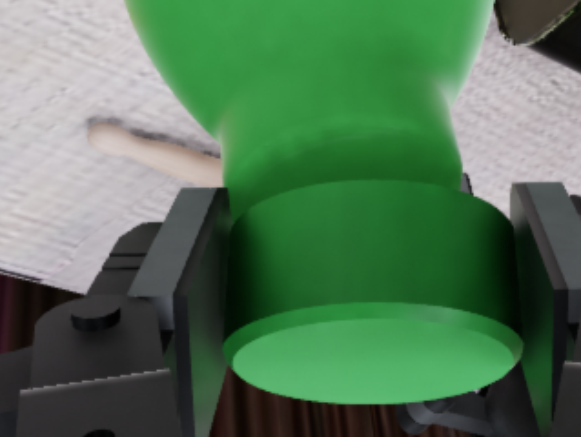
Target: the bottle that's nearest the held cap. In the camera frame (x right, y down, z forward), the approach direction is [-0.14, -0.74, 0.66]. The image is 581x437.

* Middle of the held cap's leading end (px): [372, 242]
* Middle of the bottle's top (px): [346, 200]
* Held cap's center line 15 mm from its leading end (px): [373, 347]
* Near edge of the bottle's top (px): [335, 129]
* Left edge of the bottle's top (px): [228, 219]
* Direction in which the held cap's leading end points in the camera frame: [-0.01, -0.84, 0.55]
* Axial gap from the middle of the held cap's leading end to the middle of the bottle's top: 4.5 mm
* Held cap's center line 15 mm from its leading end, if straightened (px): [387, 339]
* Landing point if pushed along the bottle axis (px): [368, 215]
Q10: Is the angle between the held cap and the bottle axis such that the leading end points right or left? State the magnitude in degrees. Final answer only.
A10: Right, 8°
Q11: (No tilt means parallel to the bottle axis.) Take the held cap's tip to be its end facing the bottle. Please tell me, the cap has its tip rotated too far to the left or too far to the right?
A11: Too far to the right.
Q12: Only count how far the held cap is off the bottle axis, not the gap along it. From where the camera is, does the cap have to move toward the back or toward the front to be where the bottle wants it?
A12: front
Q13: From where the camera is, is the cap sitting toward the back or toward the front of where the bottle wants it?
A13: back
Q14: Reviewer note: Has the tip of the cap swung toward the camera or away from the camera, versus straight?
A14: The tip has swung 8° toward the camera.
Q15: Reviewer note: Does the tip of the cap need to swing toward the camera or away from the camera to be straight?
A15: The tip needs to swing 8° away from the camera.
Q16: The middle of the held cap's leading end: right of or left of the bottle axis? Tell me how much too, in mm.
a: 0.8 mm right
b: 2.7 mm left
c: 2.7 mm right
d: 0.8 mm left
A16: c
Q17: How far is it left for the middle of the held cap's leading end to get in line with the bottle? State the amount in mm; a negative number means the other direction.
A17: 2.7
